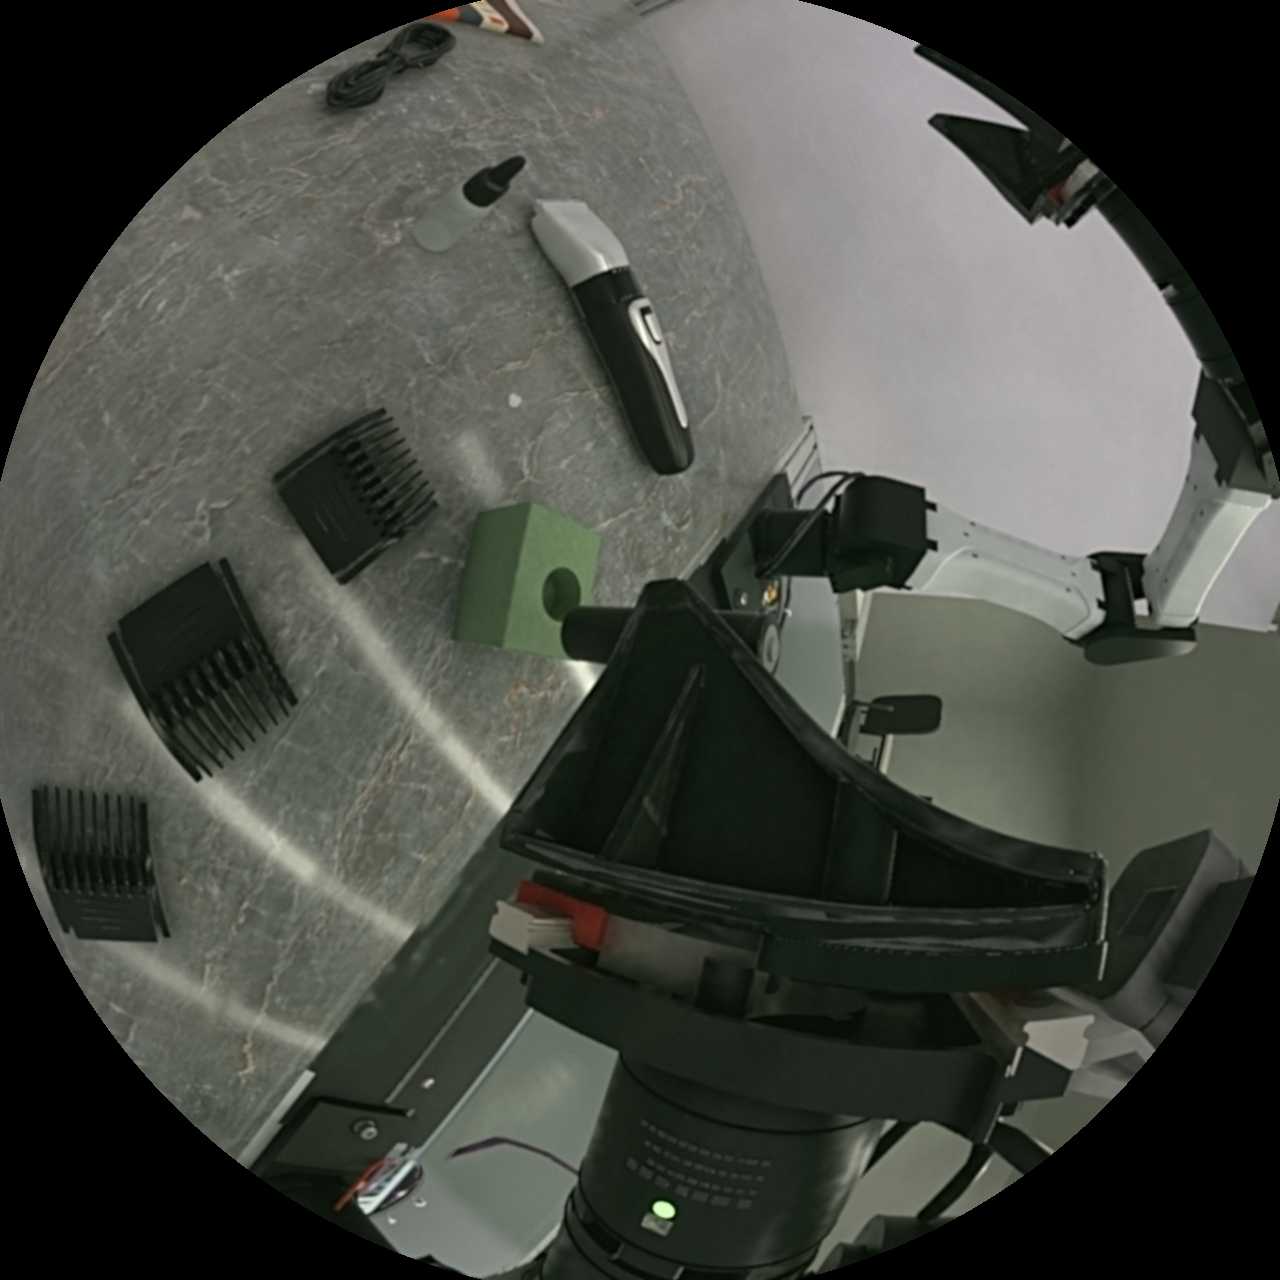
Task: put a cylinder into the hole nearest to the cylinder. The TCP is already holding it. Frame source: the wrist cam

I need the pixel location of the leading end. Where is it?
(578, 633)
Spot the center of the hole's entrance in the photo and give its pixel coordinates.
(562, 594)
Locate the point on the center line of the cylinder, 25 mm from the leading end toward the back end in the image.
(641, 638)
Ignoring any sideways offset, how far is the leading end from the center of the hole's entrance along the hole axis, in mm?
20.9 mm
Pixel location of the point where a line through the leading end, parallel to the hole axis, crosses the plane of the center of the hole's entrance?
(536, 628)
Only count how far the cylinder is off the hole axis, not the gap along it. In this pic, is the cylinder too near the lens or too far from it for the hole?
Too near
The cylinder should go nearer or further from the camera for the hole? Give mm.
Further, 12.1 mm.
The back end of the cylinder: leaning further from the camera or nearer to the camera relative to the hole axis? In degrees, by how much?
further, 1°
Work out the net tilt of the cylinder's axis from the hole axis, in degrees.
1°
